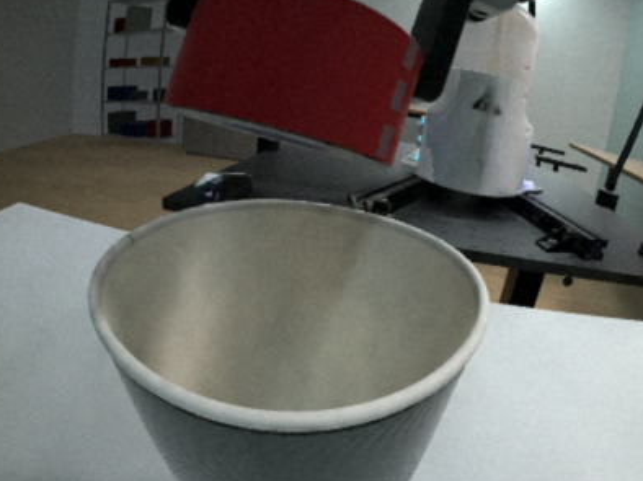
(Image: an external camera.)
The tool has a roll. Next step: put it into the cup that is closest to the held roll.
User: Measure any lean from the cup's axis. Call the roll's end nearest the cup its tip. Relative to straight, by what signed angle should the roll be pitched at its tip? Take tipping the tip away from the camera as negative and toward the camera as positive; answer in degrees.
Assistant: -12°
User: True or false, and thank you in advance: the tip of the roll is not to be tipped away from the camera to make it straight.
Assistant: False
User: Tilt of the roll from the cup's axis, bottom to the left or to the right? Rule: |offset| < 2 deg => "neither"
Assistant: Left
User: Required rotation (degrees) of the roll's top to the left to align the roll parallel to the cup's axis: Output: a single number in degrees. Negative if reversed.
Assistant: 12
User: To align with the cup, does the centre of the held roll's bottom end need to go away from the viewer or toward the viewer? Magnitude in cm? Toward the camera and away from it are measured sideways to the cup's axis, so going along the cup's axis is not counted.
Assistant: Toward, 1.03 cm
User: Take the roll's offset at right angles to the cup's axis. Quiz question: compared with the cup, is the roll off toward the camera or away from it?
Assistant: Away from it
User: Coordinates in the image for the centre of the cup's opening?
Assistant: [290, 265]
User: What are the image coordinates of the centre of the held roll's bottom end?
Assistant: [277, 137]
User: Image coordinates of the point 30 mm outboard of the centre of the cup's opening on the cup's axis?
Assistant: [298, 127]
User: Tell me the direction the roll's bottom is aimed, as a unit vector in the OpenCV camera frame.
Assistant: [-0.28, 0.96, 0.10]
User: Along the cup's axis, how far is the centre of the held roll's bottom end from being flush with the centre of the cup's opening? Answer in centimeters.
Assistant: 2.60 cm
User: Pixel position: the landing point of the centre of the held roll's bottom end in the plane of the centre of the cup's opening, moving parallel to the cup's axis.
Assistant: [272, 245]
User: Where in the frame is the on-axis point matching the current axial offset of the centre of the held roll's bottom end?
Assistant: [296, 147]
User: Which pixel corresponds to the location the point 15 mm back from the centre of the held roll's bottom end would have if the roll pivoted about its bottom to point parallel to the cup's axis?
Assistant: [283, 69]
